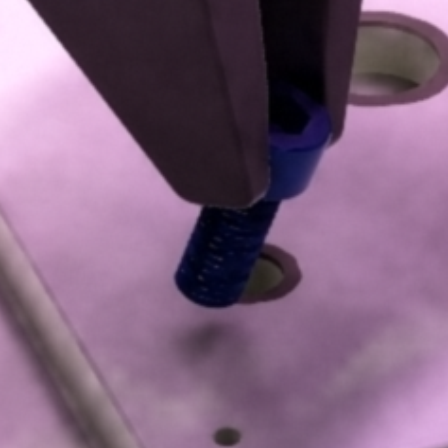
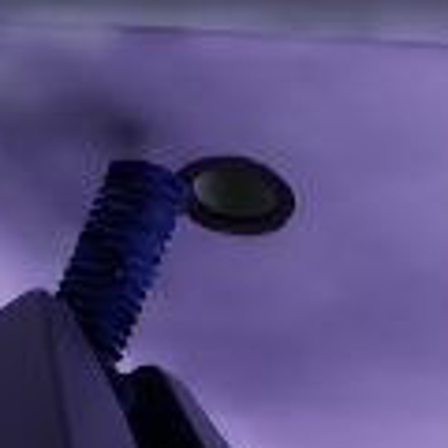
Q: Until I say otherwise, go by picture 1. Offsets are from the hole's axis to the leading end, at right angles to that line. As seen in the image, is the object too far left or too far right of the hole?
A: Too far left
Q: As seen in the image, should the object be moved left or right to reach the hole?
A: Right
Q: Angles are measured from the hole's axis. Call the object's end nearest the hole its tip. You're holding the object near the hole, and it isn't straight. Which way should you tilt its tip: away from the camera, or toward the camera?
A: toward
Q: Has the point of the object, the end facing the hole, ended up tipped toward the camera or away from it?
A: Away from it
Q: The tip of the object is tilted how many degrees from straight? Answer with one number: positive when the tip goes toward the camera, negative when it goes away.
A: -6°
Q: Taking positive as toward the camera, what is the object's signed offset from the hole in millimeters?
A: +9.1 mm
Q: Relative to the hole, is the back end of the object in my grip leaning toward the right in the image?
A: Yes
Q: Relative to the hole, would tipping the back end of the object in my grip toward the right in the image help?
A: No
